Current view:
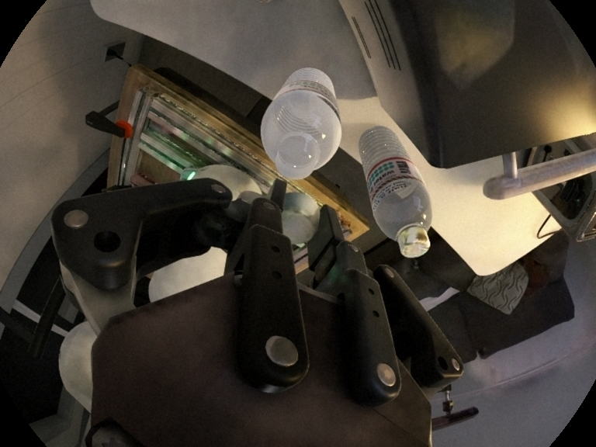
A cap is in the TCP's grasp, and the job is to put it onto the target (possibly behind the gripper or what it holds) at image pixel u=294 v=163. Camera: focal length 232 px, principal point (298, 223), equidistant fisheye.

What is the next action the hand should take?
Tilt the cap's tail end 4° to the right and 5° further from the camera, pivoting on its leading end. Move the cap 5.1 mm to the left and 17.1 mm nearer to the camera. Then guide it straight on.
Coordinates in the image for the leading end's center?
(296, 211)
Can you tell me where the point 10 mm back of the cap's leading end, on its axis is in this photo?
(293, 223)
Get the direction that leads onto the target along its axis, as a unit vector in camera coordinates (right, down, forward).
[0.09, -0.73, 0.68]
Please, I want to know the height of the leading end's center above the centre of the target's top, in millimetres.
23.5 mm
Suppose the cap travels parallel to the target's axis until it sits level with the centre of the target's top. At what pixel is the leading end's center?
(299, 186)
